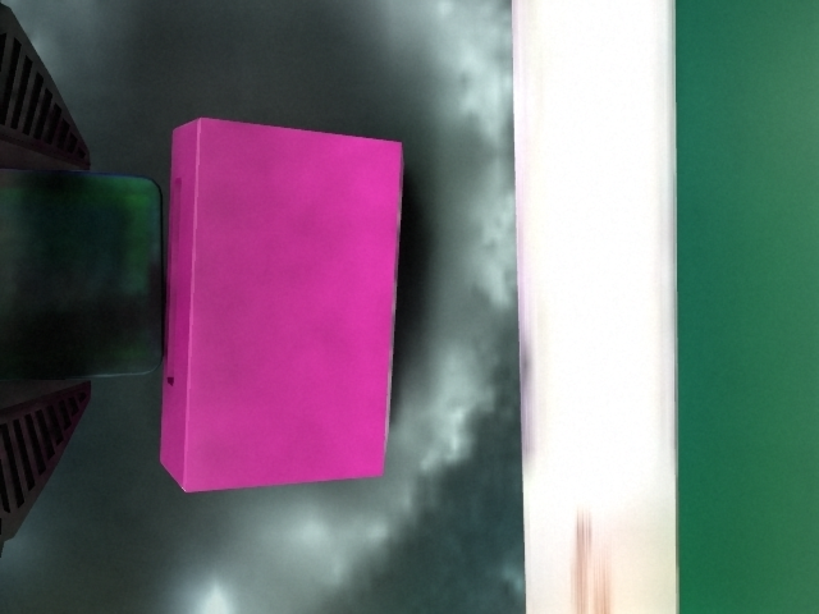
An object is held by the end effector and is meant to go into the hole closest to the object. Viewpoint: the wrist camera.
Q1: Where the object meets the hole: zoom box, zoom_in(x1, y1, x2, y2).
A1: zoom_in(0, 20, 340, 360)
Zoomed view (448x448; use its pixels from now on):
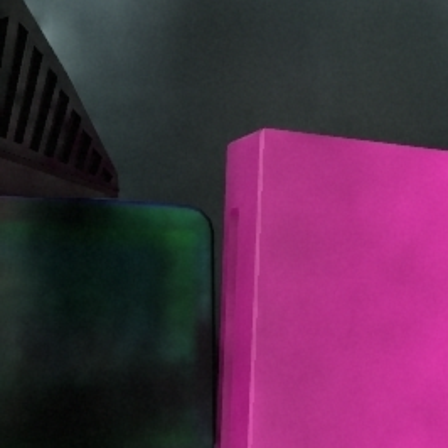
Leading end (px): (211, 337)
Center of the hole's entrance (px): (228, 345)
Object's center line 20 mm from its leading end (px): (102, 336)
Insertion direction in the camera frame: [0.88, 0.02, 0.47]
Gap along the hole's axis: 1.3 mm
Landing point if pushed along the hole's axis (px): (218, 337)
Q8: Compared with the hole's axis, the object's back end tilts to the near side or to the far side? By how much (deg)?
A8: 1° to the near side
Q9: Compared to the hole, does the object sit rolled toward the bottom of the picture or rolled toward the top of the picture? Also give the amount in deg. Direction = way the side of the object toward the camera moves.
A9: 3° up
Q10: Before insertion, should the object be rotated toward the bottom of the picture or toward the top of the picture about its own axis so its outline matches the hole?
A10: Down
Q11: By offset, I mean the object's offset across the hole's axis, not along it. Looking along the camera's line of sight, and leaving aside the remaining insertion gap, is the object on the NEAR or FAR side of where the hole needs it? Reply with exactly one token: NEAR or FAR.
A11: FAR
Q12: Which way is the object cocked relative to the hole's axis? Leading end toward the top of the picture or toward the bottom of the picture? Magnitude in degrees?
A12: 2° up
